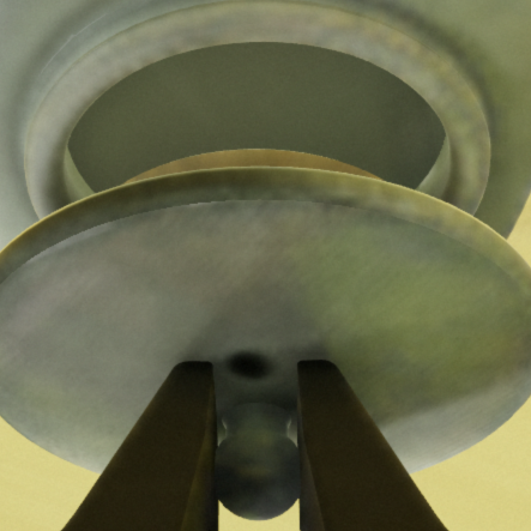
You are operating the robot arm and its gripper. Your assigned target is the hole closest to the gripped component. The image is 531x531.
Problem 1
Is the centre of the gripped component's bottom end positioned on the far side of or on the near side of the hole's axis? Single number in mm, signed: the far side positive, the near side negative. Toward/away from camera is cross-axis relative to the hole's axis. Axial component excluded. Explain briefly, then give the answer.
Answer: Leading end at (253, 260), hole at (257, 189)
Gap along the axis ≈ 6.7 mm
Pushed straight in, it lands at (252, 209)
Its miss has a component of 19.7 px to the far side
Scale that way ≈ 6.14 px/mm
Offset = 19.7 / 6.14 = 3.2 mm
Answer: +3.2

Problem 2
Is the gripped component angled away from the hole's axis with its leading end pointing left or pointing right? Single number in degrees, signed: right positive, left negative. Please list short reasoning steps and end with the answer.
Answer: Leading end at (253, 260)
20 mm back along its center line: (257, 443)
If it were straight, that would be at (258, 439)
The difference has a component of 1.4 px left
At about 11.05 px/mm, that's 1.4 / 11.05 = 0.1 mm
Its rear end leans asin(0.1 / 20) = 0° that way
Answer: 0

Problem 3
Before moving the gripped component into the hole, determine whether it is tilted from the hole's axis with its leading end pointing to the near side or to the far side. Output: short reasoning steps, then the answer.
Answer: If it were straight, the gripped component would be seen about 53° from end-on
It's seen about 55° from end-on
Its rear end leans 55 - 53 = 2° to the far side, so its leading end points to the near side
Answer: near side

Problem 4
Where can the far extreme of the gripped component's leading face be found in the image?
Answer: (256, 355)

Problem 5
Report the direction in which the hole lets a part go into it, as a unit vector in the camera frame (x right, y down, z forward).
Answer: [0.01, -0.71, 0.70]

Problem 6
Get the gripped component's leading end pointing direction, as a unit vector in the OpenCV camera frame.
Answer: [0.01, -0.73, 0.68]

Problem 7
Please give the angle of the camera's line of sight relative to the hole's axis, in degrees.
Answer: 50°
